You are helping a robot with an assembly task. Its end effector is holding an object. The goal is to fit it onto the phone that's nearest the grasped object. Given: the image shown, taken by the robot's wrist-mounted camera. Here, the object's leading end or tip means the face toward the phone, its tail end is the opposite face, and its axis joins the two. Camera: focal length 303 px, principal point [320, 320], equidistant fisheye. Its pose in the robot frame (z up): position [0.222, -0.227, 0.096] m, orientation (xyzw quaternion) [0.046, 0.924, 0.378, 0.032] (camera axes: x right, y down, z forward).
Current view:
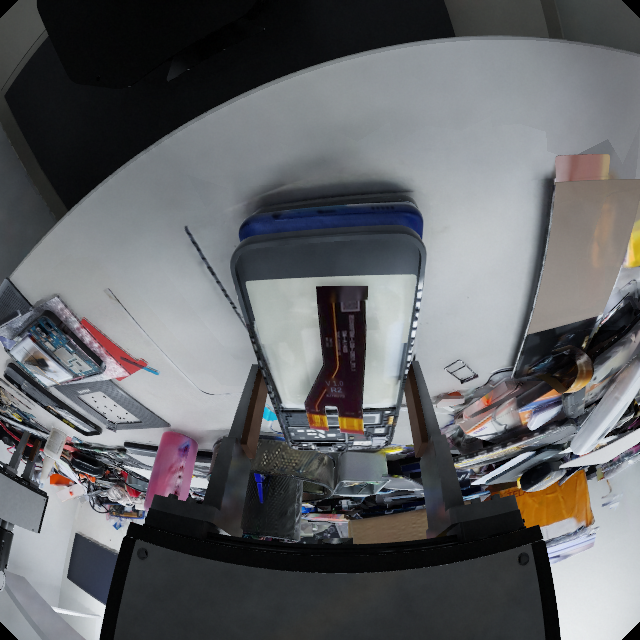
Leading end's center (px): [335, 374]
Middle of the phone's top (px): [341, 353]
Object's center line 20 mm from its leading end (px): [334, 405]
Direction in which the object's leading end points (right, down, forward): [0.05, -0.65, 0.76]
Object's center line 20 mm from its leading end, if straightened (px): [335, 407]
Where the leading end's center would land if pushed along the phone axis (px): [334, 356]
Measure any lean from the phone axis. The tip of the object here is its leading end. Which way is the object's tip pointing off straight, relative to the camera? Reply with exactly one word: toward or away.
away
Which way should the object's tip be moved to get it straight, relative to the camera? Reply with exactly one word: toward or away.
toward
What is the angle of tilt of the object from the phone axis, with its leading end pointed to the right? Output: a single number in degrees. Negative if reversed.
0.9
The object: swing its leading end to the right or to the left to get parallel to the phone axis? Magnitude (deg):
Left, 0.9°
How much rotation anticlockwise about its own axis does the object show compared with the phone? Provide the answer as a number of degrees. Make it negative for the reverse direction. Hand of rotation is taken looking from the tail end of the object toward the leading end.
-1.6
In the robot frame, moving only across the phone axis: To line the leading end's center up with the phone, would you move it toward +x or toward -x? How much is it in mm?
-x, 3.9 mm
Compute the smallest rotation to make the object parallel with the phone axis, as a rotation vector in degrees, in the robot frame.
[-4, -1, 0]
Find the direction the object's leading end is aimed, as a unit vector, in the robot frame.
[-0.01, 0.08, -1.00]
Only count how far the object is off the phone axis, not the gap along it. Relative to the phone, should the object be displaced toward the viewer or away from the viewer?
Toward the viewer
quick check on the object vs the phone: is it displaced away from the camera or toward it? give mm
away from the camera, 2.9 mm
